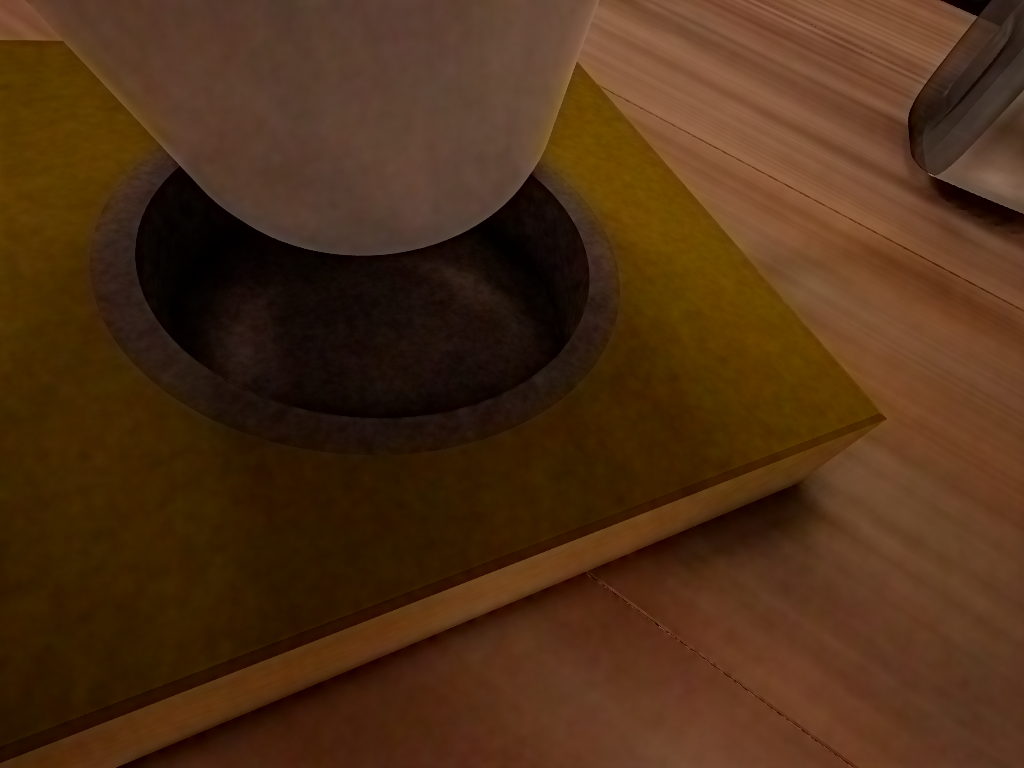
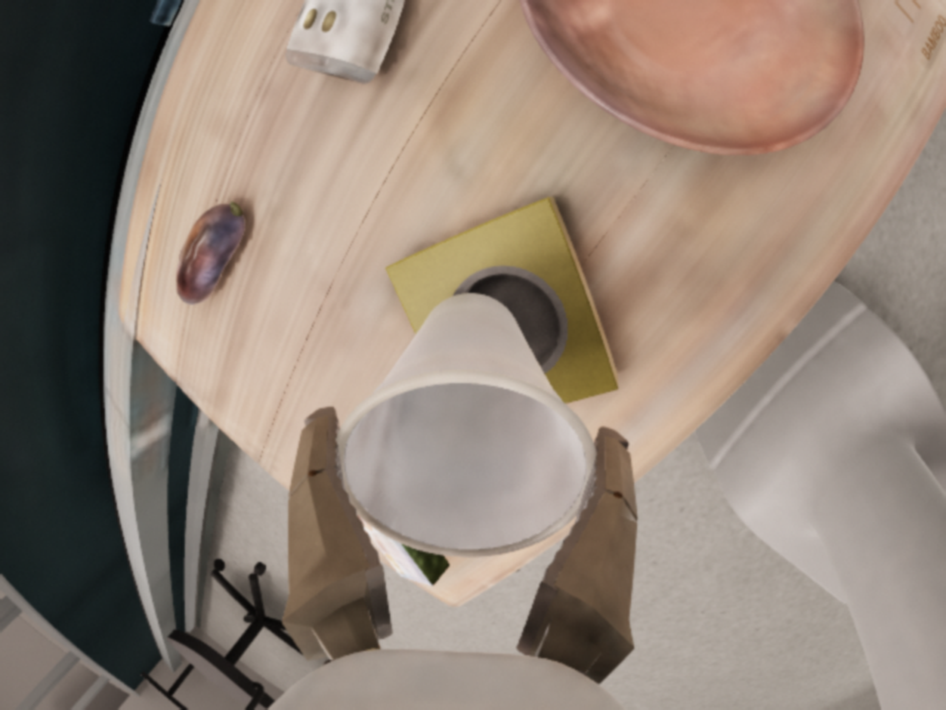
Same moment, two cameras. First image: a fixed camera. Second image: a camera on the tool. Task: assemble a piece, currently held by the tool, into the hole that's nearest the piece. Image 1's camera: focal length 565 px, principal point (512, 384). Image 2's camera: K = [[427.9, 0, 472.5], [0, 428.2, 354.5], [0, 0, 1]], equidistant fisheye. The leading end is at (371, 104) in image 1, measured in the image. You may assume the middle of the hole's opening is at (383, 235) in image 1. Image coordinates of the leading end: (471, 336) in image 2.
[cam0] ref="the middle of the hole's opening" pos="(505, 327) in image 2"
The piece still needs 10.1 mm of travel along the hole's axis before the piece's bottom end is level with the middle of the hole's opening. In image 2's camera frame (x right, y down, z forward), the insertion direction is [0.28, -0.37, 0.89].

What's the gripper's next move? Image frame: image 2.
Tilt the piece's back end 15° to the left and 7° toward the top of the picture, pivoting on its leading end. Move the piece 21 mm to the right and 5 mm toward the top of the picture. Then push it straight in.
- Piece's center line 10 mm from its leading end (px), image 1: (360, 51)
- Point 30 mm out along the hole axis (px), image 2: (495, 343)
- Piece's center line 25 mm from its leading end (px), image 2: (470, 356)
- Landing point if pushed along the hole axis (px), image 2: (475, 331)
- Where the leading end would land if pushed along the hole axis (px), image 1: (370, 157)
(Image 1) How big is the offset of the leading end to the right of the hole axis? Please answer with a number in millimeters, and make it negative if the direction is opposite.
-2
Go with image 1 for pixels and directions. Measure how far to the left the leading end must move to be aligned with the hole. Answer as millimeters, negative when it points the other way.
-2
